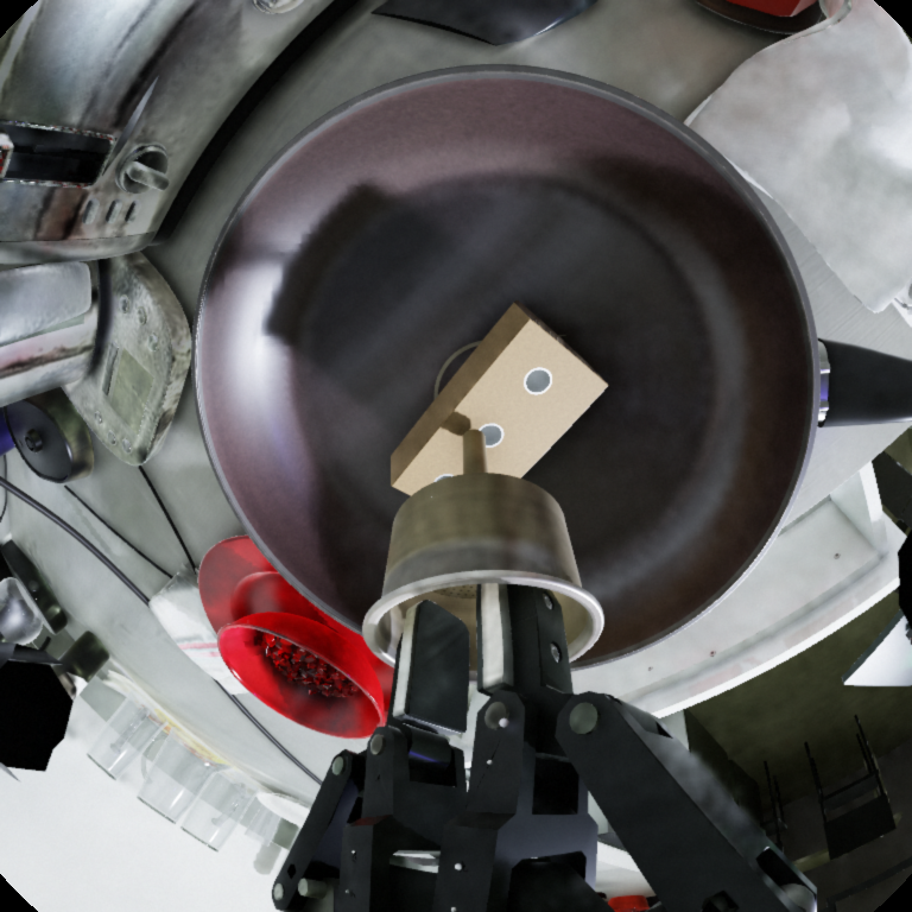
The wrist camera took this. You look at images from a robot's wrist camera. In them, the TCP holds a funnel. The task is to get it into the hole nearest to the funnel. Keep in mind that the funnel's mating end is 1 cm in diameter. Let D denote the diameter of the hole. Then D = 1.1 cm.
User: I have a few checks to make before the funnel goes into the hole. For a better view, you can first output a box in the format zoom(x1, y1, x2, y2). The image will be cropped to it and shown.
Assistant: zoom(410, 370, 530, 490)
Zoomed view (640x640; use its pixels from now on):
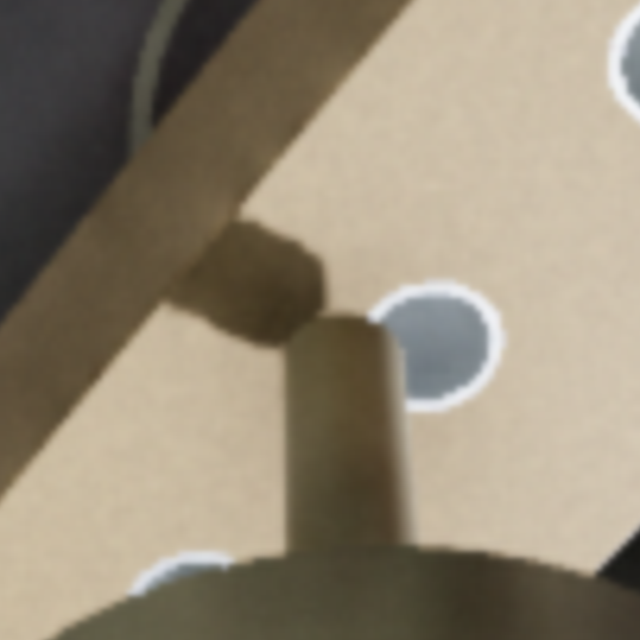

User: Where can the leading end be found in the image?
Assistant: x=342, y=362

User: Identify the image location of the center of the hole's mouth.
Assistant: x=428, y=348

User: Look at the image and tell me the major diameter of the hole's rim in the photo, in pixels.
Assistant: 129 px

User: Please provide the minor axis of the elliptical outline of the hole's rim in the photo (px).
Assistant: 106 px

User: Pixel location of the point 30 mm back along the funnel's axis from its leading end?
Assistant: x=356, y=611

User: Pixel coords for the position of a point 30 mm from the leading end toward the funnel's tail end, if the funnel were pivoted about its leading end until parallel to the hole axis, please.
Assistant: x=410, y=587

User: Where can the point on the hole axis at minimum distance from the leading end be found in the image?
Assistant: x=439, y=379

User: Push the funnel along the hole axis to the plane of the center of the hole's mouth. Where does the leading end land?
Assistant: x=333, y=331

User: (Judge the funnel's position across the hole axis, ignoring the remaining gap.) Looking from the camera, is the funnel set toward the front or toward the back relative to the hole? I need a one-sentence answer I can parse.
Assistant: It is set toward the front.

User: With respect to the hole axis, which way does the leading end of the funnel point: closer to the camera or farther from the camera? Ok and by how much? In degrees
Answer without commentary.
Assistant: closer, 1 degree

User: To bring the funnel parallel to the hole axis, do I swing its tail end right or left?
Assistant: right

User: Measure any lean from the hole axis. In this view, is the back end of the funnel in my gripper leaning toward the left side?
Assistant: Yes

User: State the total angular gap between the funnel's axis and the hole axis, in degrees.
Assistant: 8 degrees

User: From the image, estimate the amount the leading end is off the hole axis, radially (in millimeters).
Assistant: 8.5 mm
